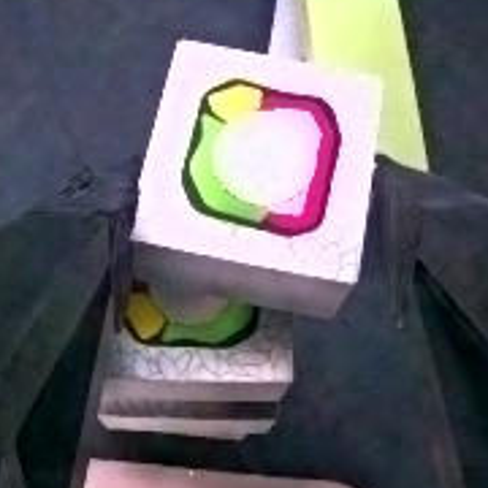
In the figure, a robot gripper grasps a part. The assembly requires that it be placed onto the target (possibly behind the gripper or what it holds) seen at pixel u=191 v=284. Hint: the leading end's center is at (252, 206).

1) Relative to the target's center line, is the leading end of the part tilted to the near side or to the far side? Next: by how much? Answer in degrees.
Far side, 1°
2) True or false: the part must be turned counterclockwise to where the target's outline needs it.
True
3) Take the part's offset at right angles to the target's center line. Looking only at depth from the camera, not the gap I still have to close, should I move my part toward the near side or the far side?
Toward the near side.
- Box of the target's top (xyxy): [82, 190, 295, 382]
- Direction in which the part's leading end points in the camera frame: [-0.02, 0.50, 0.87]
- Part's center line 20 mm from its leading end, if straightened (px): (260, 160)
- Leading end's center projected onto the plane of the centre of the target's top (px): (250, 214)
